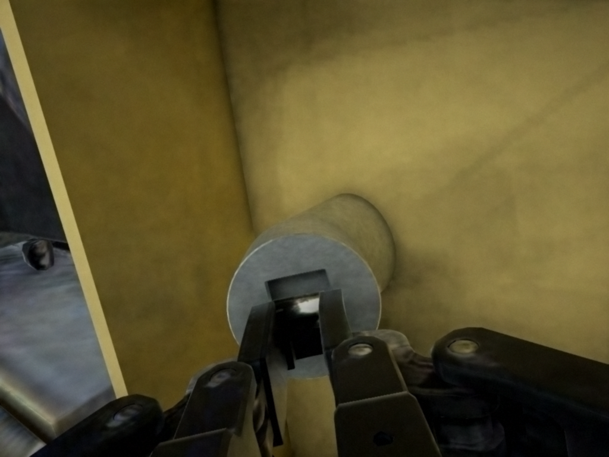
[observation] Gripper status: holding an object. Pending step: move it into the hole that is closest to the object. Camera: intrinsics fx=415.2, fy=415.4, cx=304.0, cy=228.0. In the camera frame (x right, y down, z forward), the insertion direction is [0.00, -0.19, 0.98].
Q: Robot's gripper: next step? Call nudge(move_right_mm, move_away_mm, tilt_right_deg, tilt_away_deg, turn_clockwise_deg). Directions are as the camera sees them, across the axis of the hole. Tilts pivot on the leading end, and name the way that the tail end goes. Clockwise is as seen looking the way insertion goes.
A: nudge(-0.6, 0.3, 2, 1, -2)
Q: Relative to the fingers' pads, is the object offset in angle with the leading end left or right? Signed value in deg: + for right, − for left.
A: +2
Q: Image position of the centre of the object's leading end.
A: [306, 325]
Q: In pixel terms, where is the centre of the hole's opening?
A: [304, 309]
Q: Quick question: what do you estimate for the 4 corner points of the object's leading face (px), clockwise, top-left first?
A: [272, 299], [327, 289], [338, 350], [285, 359]
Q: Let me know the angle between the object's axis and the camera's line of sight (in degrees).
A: 23
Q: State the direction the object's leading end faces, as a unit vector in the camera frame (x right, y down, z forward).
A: [0.02, -0.18, 0.98]
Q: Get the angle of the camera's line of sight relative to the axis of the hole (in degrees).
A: 22
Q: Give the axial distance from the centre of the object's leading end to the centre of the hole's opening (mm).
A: 14.1
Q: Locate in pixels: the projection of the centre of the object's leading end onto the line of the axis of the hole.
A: [304, 326]
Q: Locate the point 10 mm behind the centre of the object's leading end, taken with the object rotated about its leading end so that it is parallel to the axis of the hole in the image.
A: [306, 339]
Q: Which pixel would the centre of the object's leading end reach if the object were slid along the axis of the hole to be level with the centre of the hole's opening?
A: [305, 308]
